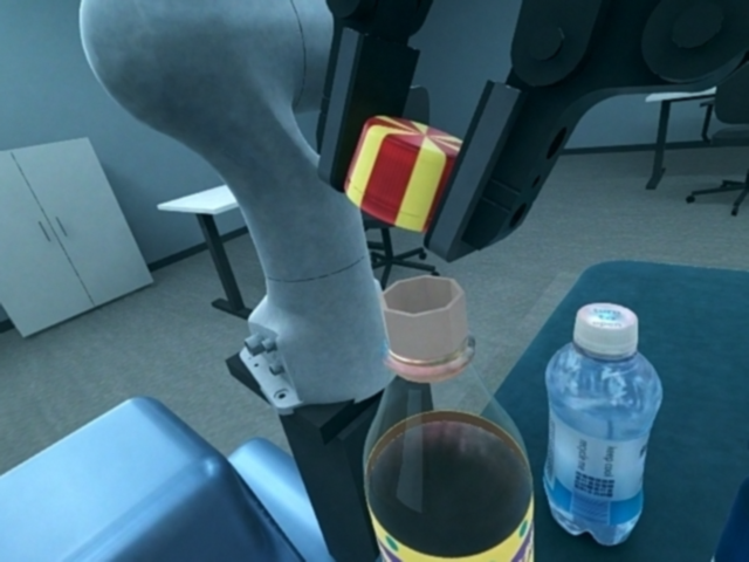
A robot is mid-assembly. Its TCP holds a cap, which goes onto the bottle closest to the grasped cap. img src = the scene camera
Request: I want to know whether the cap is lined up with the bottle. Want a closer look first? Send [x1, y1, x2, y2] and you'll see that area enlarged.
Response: [250, 80, 530, 360]
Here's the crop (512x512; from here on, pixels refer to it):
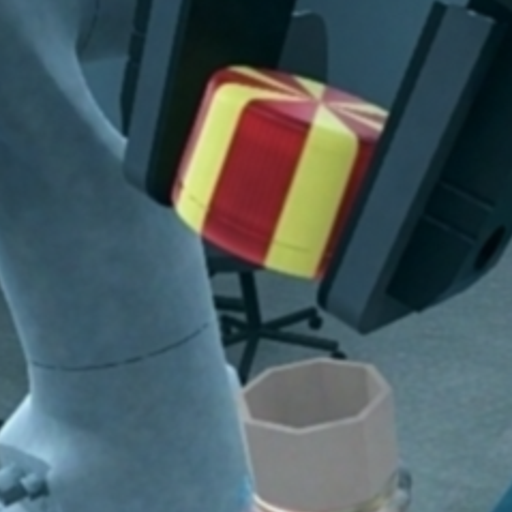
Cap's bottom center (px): (277, 225)
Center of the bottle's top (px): (310, 391)
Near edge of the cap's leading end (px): (275, 271)
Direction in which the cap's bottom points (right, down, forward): [-0.27, 0.80, 0.54]
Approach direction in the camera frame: [0.17, 0.89, 0.42]
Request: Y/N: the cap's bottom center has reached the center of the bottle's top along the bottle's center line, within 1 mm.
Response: No
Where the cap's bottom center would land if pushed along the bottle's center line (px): (302, 398)
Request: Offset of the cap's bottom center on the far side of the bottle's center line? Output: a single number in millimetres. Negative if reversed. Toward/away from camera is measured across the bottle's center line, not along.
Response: -1.7
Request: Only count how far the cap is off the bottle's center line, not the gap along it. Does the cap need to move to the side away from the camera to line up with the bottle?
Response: Yes
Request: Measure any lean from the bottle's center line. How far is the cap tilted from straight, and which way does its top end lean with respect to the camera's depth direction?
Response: 9 degrees, top end toward the camera
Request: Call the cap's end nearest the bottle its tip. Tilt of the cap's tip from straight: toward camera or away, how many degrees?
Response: Away, 9°
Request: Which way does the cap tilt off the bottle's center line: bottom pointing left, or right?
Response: Left
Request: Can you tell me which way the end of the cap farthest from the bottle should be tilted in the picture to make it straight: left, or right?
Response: Left
